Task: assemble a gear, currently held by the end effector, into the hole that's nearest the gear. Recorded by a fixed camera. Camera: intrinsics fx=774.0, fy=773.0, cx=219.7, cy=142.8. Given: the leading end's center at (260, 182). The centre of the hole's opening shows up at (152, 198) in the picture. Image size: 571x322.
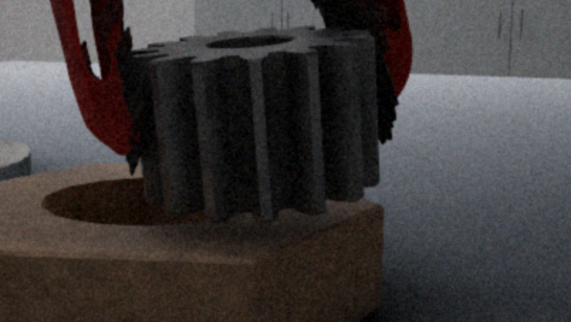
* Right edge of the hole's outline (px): (261, 198)
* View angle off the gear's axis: 73°
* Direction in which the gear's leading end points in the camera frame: [0.09, 0.97, 0.25]
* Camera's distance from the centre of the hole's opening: 15.4 cm
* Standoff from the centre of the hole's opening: 5.5 mm
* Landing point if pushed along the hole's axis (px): (260, 212)
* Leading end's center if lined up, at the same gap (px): (152, 170)
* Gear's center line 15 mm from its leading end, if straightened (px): (261, 100)

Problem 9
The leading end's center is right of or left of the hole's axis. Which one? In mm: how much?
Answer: Right, 20.4 mm

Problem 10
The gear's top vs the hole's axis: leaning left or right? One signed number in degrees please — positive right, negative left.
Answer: -5

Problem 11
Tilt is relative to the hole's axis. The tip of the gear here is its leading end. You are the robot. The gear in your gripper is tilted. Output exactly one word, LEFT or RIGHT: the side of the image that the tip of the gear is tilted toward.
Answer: RIGHT

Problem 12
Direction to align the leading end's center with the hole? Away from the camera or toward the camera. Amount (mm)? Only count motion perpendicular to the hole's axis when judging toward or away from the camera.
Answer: Away, 12.2 mm

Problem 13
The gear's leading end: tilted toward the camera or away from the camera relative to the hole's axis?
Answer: Away

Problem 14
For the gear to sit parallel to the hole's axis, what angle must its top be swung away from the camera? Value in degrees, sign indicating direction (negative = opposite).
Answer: 6
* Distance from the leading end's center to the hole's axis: 23.8 mm
